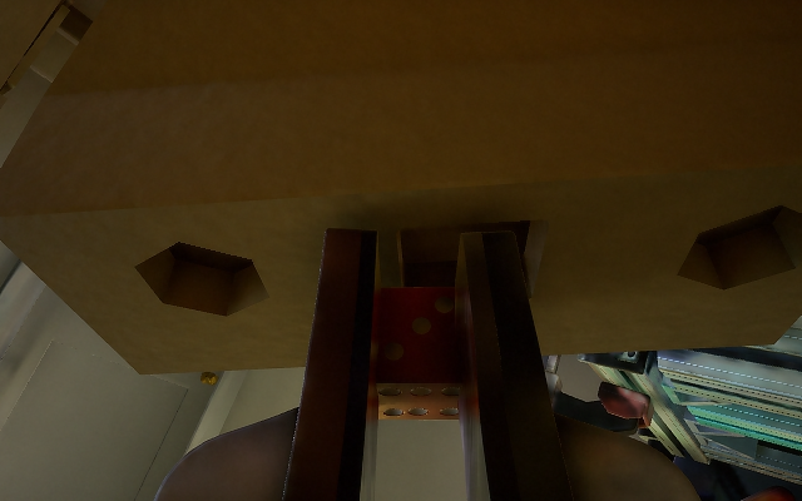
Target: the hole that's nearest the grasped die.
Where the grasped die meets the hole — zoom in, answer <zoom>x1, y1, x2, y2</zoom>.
<zoom>180, 60, 560, 440</zoom>
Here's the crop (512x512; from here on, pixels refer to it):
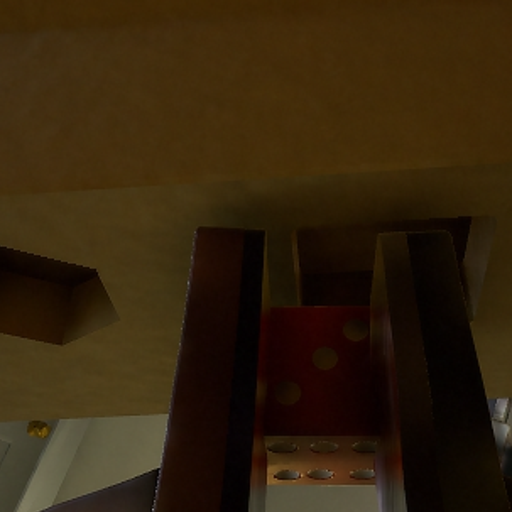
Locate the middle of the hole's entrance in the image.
(389, 279)
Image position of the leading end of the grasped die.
(320, 338)
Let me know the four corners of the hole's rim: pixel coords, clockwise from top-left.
(286, 227), (498, 214), (476, 323), (301, 333)
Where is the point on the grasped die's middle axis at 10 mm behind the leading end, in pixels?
(320, 421)
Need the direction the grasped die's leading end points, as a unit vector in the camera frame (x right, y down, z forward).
[0.02, -0.80, 0.60]
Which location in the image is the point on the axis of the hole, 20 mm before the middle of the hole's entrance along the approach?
(408, 456)
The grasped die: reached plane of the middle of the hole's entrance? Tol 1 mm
no
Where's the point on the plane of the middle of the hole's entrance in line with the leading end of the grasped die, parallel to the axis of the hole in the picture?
(319, 310)
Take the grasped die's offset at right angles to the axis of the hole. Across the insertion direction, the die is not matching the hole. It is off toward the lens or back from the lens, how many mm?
Back from the lens, 5 mm.
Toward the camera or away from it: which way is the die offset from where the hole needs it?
Away
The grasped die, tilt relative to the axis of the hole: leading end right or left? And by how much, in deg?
2° right
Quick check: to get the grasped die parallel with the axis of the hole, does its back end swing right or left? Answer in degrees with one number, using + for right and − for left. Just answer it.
+2
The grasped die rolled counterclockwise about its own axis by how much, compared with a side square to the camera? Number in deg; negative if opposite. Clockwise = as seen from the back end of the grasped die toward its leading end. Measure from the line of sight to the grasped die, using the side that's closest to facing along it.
+1
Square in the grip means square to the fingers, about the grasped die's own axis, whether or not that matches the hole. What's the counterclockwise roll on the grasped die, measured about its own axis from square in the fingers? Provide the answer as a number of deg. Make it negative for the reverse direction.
+2
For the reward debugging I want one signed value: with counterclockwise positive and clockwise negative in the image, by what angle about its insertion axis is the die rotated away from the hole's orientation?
-2°
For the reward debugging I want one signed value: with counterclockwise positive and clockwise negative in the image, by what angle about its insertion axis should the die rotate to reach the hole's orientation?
2°
